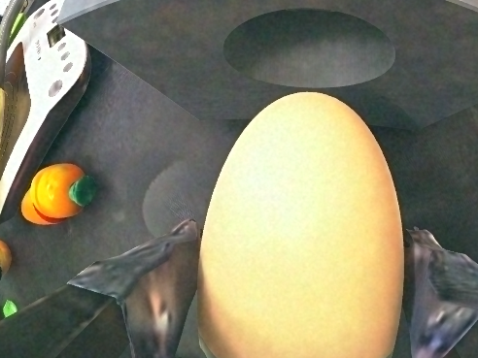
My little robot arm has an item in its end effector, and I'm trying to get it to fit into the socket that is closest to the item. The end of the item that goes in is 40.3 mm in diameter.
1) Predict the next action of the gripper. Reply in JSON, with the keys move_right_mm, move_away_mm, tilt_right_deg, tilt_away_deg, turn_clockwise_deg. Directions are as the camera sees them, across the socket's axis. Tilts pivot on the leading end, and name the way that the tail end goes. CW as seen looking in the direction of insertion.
{"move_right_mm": -0.7, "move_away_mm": 11.0, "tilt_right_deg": 1, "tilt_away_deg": -2, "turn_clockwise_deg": 0}
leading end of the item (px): [311, 95]
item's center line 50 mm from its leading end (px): [297, 330]
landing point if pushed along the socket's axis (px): [312, 35]
